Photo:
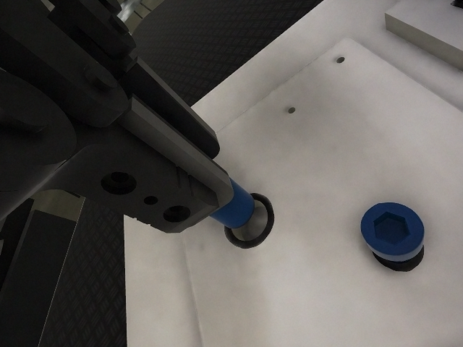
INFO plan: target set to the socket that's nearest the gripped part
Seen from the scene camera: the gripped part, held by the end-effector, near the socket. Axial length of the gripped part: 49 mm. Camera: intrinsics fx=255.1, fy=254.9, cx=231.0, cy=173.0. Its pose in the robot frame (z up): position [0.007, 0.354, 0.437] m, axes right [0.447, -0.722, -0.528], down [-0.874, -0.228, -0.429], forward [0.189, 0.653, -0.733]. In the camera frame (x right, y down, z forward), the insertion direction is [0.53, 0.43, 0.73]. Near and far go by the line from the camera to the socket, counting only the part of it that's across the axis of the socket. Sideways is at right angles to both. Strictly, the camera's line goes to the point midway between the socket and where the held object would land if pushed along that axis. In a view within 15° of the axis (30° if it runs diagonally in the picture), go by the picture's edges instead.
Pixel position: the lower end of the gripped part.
[238, 210]

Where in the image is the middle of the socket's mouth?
[248, 219]

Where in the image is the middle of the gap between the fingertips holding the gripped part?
[188, 170]

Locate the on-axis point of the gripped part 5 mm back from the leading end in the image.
[231, 205]

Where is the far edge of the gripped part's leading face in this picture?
[226, 202]

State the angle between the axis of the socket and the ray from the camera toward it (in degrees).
34 deg

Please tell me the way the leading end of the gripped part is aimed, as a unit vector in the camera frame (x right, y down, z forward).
[0.57, 0.49, 0.66]

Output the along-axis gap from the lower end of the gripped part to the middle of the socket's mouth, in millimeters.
4 mm

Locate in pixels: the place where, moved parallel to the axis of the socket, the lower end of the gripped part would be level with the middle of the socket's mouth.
[243, 213]

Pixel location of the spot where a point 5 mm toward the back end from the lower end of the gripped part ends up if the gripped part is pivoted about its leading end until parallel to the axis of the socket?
[231, 205]

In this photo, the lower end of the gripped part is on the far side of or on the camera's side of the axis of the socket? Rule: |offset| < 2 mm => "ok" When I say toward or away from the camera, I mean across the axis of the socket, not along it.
far side

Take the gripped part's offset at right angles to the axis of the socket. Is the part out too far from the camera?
Yes

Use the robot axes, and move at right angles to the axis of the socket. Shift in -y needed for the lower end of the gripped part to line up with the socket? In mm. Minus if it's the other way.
3

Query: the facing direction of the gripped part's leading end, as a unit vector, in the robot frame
[-0.05, -0.09, -0.99]

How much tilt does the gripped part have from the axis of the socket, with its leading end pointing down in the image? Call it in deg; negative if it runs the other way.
2

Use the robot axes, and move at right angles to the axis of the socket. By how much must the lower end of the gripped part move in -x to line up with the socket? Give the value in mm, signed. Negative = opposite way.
1

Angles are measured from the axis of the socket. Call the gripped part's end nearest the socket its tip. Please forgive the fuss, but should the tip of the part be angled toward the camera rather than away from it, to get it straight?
No

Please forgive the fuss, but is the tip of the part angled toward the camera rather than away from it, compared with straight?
Yes

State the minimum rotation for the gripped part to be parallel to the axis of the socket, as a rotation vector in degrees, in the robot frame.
[5, -3, 0]
